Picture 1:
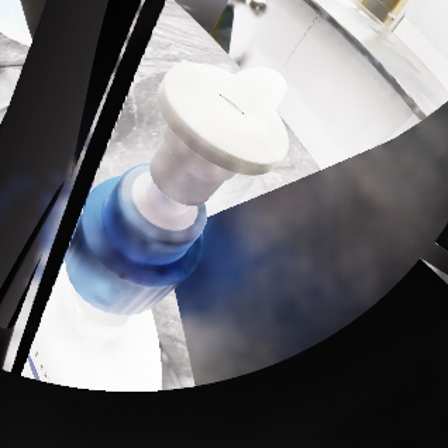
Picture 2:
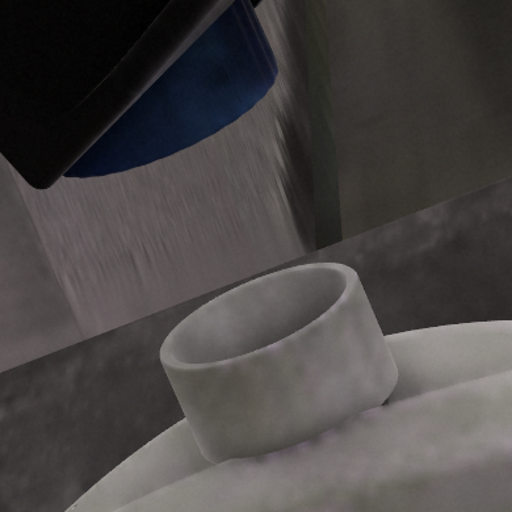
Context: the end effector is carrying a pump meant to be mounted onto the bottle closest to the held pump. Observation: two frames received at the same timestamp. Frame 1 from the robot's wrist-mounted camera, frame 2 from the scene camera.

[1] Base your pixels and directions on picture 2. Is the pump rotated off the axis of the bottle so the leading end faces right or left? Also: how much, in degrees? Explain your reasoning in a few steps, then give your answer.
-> Leading end at x=164, y=119
10 mm back along its center line: x=132, y=45
If it were straight, that would be at x=132, y=45
The difference has a component of 0.3 px left
At about 8.43 px/mm, that's 0.3 / 8.43 = 0.0 mm
Its top leans asin(0.0 / 10) = 0° that way
Final answer: 0°
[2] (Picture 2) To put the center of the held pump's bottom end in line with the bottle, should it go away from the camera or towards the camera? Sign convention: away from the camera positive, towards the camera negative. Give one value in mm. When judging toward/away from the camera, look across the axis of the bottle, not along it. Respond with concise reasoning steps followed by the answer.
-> Picture 2: leading end at x=164, y=119, bottle at x=257, y=314
Picture 1: leading end at x=118, y=264, bottle at x=108, y=295
Let g be the gap along the axis, d the offset away from picture 2's camera, and s the offset to the right in picture 2
s ≈ -0.9 mm
In picture 2 it looks 25.8 mm out along the axis: 0.94 g + 0.33 d = 25.8
In picture 1 it looks 8.2 mm out along the axis: 0.45 g + 0.83 d - 0.33 s = 8.2
Solving: g = 29.8 mm, d = -6.6 mm
Final answer: 6.6
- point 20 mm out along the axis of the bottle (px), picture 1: x=127, y=272
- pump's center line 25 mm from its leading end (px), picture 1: x=154, y=215
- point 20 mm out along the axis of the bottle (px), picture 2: x=195, y=171
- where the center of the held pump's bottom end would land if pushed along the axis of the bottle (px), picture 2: x=257, y=334
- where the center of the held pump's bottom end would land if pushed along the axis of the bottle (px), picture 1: x=91, y=300
